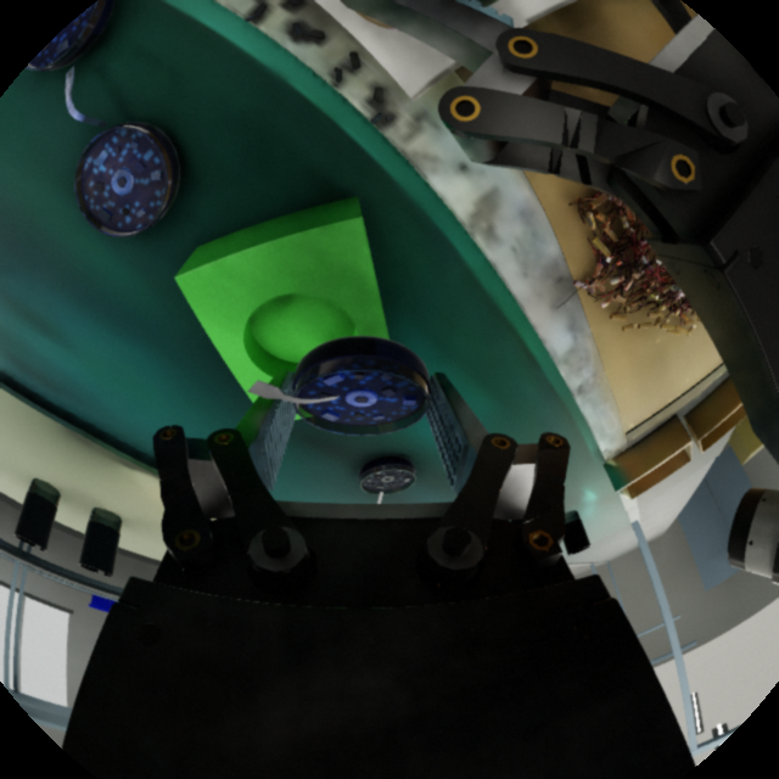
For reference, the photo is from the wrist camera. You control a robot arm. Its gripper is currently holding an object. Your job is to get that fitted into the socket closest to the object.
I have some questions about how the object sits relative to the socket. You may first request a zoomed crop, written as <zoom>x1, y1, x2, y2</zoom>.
<zoom>80, 160, 520, 600</zoom>
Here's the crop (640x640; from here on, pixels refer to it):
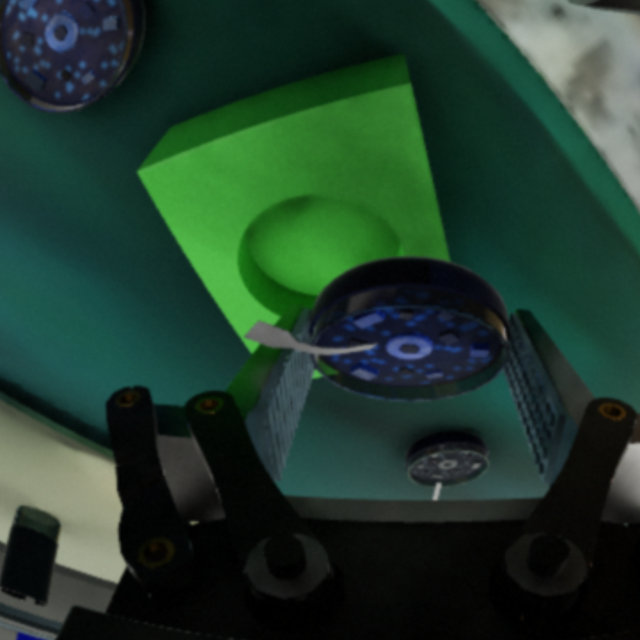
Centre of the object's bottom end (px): (409, 309)
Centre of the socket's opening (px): (320, 267)
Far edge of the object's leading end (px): (405, 352)
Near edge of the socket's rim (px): (315, 194)
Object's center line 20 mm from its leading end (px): (409, 361)
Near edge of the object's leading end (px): (416, 252)
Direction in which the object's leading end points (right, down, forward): [-0.03, -0.85, 0.52]
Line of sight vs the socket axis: 40°
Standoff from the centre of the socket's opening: 32.3 mm
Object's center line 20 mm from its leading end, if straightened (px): (414, 354)
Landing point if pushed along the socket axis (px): (403, 251)

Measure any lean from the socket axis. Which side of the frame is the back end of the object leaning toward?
Left

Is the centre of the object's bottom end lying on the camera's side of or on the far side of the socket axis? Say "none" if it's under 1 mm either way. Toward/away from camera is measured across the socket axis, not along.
Camera's side

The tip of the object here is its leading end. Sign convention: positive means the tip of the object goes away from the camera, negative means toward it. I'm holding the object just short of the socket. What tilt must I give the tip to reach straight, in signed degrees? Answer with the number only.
12

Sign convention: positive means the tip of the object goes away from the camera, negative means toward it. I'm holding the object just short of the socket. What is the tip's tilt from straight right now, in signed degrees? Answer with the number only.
-12

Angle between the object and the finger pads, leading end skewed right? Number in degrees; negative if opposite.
0
